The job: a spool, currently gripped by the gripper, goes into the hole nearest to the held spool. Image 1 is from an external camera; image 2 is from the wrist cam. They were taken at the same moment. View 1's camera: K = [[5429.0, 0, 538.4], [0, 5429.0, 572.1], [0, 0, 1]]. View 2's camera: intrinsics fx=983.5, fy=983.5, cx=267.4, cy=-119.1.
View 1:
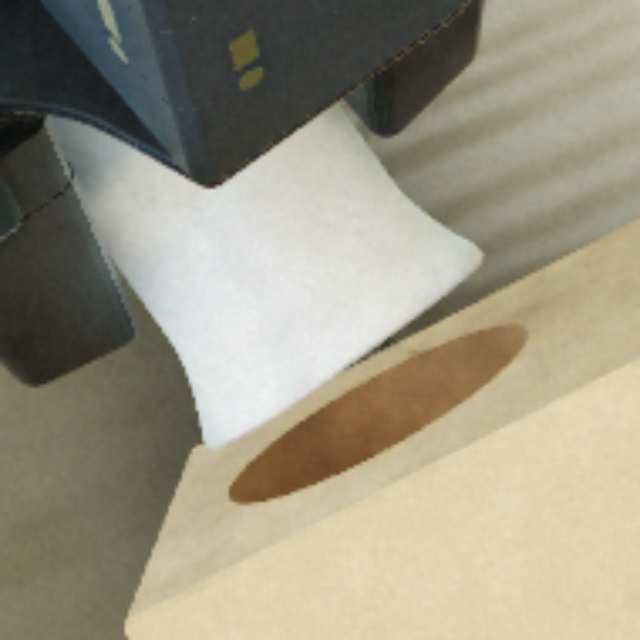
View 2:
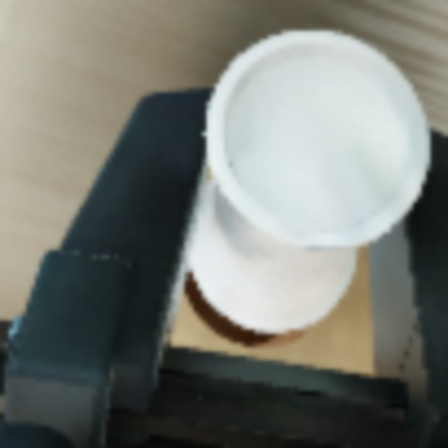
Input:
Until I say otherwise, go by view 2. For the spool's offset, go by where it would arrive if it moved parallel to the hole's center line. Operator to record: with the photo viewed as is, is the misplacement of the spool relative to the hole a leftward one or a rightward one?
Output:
Rightward
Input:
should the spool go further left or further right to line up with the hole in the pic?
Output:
further left
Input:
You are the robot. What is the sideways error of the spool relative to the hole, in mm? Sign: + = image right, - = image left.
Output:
+1 mm
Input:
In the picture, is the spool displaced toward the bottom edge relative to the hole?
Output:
No
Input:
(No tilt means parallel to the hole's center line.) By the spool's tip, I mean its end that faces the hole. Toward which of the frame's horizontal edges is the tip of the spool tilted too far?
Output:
Toward the bottom edge
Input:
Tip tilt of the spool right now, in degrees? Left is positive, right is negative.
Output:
-3°
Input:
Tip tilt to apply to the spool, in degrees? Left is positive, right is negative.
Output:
+3°
